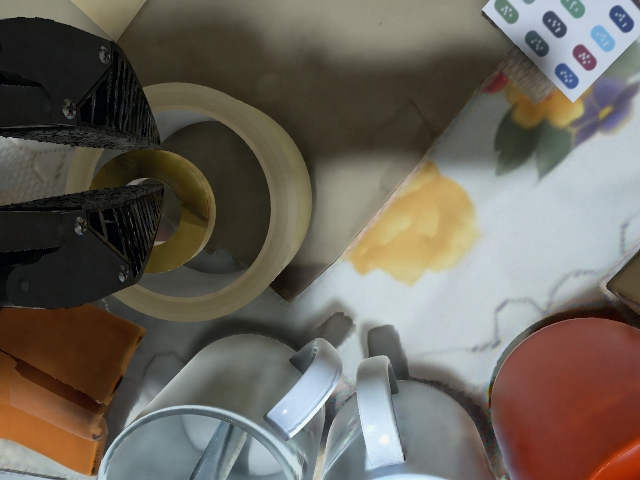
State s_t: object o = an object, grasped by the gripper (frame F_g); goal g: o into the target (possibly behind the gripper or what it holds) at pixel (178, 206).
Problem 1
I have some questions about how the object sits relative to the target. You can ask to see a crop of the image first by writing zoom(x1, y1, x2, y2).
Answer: zoom(0, 20, 390, 410)
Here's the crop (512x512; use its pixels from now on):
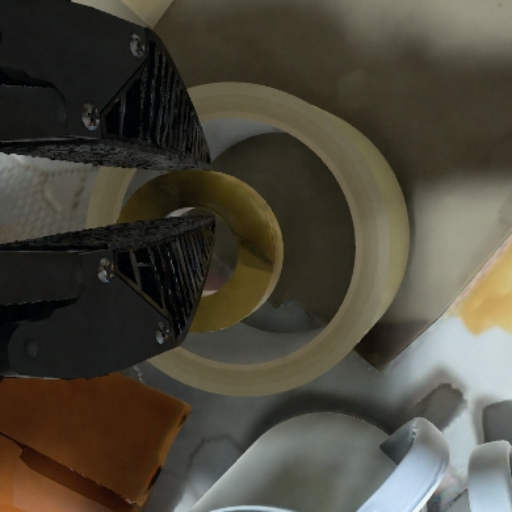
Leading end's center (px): [207, 249]
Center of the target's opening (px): [234, 244]
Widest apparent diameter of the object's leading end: 158 px
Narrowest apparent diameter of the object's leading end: 149 px
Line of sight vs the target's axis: 22°
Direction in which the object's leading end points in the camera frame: [0.05, -0.15, 0.99]
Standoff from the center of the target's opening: 4.1 mm
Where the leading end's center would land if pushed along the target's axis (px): [213, 248]
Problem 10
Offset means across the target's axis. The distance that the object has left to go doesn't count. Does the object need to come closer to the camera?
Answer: Yes.
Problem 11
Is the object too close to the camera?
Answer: No.
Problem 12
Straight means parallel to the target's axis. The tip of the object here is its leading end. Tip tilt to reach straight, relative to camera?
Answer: 4° toward the camera.
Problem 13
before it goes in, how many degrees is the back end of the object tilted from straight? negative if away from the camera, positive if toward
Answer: +4°
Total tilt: 4°
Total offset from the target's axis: 7.0 mm
